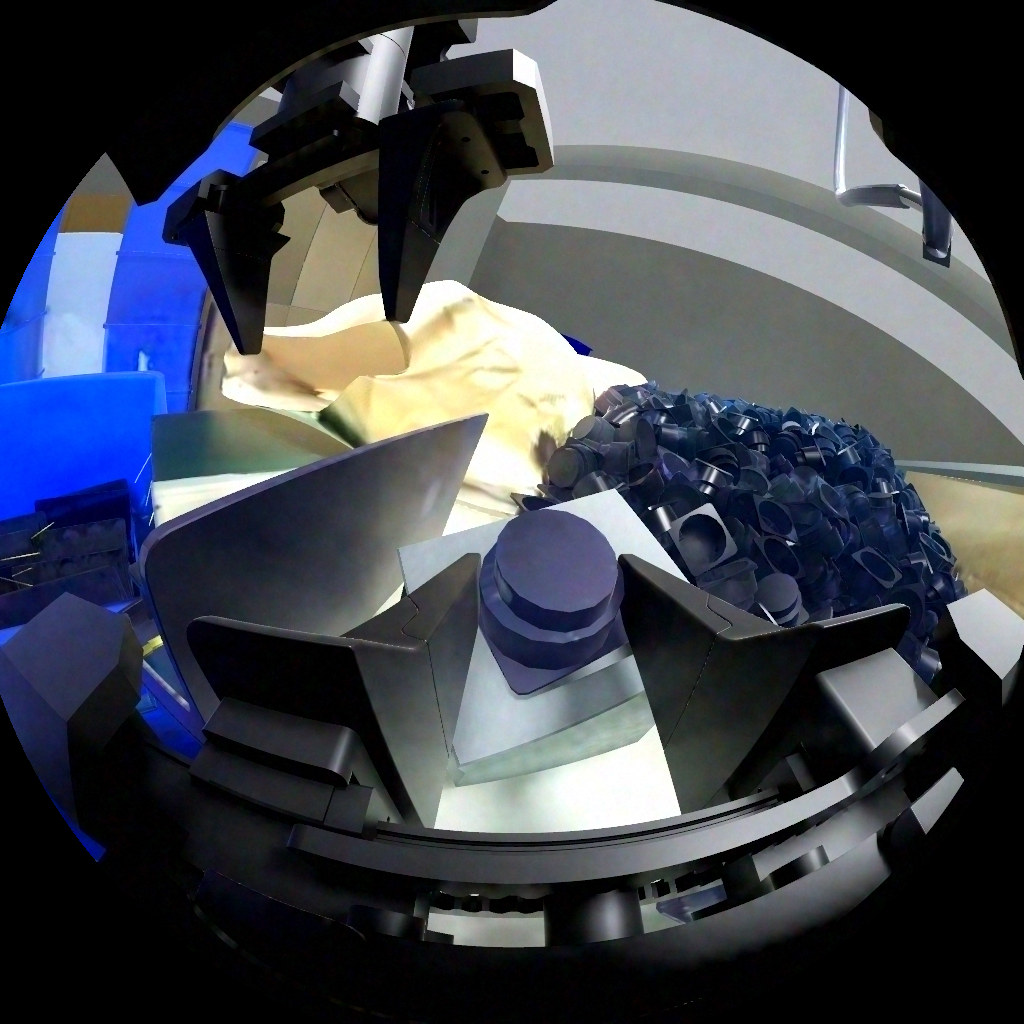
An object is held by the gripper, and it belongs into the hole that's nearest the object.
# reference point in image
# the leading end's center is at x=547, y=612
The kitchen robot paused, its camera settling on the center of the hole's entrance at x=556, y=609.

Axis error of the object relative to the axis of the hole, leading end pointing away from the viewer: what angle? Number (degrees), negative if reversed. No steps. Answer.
-1

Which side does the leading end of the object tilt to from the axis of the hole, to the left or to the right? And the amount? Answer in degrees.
Left, 1°

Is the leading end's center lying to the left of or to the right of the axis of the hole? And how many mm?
Left, 3 mm

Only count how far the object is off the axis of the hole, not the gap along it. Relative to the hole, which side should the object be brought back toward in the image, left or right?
Right

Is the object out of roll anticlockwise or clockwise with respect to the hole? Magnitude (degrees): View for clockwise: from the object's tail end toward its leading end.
Anticlockwise, 5°

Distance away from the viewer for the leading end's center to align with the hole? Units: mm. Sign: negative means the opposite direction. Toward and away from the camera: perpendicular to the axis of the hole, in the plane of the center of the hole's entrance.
+2

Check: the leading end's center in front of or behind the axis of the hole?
In front

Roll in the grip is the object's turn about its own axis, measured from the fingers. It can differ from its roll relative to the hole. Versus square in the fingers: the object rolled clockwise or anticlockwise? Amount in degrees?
Anticlockwise, 27°

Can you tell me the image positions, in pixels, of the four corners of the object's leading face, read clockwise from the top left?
x=458, y=585, x=568, y=543, x=639, y=635, x=516, y=699

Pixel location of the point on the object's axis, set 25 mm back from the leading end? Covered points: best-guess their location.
x=555, y=564

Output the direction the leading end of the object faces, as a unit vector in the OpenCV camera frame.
[-0.01, 0.71, 0.70]

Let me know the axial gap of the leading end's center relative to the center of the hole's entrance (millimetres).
1 mm

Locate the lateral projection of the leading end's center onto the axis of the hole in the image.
x=556, y=607

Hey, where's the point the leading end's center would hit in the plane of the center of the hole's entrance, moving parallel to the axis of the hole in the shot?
x=546, y=613
